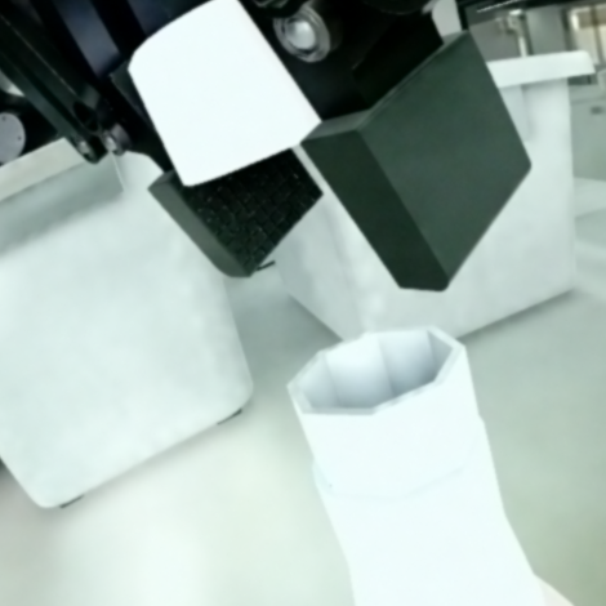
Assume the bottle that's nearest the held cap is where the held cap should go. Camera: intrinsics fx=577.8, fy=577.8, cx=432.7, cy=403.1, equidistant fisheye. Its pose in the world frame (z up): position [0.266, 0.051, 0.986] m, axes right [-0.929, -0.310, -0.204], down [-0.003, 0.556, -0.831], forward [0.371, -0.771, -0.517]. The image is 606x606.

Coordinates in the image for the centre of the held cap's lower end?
(302, 126)
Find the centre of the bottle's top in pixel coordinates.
(373, 365)
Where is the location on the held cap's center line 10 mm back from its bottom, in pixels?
(269, 49)
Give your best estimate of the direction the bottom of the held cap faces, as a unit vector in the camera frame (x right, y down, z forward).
[0.31, 0.75, 0.58]
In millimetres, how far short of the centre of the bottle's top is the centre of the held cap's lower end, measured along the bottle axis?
32.3 mm
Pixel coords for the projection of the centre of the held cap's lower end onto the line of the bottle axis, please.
(306, 125)
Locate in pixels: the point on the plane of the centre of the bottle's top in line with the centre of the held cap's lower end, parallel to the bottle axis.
(370, 367)
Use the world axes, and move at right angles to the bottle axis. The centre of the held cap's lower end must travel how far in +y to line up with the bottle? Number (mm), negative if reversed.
-0.4
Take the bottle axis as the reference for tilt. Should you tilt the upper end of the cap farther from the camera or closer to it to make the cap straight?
farther
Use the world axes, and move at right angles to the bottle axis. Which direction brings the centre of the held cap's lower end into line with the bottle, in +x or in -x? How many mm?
-x, 0.3 mm
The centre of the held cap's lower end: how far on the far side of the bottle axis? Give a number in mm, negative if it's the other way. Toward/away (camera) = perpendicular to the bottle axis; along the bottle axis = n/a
-0.1
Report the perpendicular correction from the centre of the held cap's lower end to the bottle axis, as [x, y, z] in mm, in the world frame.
[-0.3, -0.4, 0.0]
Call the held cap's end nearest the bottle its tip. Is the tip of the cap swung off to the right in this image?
Yes.
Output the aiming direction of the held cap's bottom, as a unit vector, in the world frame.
[-0.08, -0.13, -0.99]
